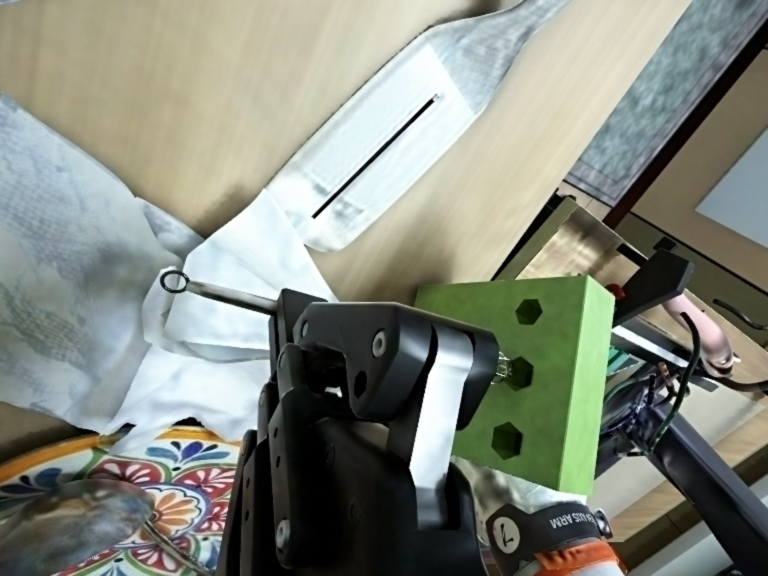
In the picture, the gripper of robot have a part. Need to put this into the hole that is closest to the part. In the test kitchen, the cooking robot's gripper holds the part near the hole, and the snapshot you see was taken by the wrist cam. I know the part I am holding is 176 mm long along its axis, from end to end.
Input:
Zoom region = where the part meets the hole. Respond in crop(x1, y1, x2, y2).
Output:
crop(480, 330, 580, 430)
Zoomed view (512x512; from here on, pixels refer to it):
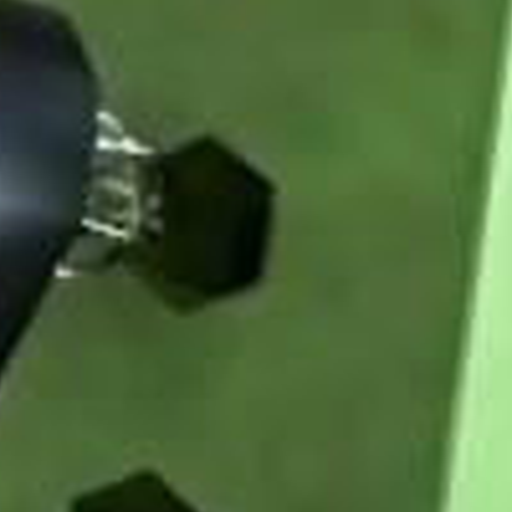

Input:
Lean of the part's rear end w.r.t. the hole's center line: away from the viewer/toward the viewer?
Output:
away

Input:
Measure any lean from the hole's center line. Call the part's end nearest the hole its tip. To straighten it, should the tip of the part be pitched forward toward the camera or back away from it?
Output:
The tip should be pitched back away from the camera.

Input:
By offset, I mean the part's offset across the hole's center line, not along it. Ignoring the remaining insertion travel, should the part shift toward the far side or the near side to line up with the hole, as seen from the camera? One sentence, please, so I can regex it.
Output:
It should shift toward the near side.

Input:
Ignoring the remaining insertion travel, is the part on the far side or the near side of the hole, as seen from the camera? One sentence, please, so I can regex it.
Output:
It is on the far side.

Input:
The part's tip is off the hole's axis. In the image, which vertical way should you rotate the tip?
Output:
Down

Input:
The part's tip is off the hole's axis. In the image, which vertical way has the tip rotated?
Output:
Up

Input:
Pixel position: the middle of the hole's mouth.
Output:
(194, 223)

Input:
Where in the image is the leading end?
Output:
(153, 208)

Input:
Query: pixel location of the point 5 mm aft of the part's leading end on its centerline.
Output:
(118, 199)

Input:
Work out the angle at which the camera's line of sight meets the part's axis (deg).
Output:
46°

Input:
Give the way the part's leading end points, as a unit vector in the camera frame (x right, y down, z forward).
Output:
[0.86, 0.28, 0.43]

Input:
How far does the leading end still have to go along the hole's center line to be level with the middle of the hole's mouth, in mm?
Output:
2.6 mm

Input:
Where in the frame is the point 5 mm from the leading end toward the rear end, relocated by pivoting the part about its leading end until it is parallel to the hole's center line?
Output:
(126, 196)

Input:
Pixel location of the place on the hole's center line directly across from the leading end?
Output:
(180, 218)

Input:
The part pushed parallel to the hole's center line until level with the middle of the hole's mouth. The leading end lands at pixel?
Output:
(166, 213)

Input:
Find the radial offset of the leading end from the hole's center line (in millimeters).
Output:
3.5 mm
